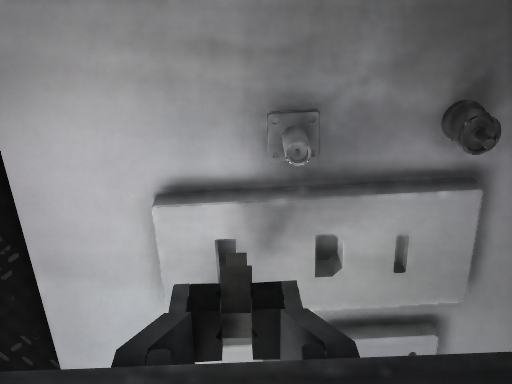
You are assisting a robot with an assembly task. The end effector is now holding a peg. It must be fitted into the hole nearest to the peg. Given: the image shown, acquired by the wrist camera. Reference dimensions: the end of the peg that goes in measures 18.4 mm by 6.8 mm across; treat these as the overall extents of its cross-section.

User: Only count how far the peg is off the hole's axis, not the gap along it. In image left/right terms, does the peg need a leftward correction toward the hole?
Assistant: Yes

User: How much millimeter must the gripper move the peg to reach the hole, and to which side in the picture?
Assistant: 4 mm to the left

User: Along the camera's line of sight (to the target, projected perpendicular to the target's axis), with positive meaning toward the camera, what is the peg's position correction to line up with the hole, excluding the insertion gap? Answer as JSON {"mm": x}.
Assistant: {"mm": -3}

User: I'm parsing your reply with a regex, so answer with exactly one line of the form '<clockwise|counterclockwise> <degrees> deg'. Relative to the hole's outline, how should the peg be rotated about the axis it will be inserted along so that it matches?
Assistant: counterclockwise 2 deg
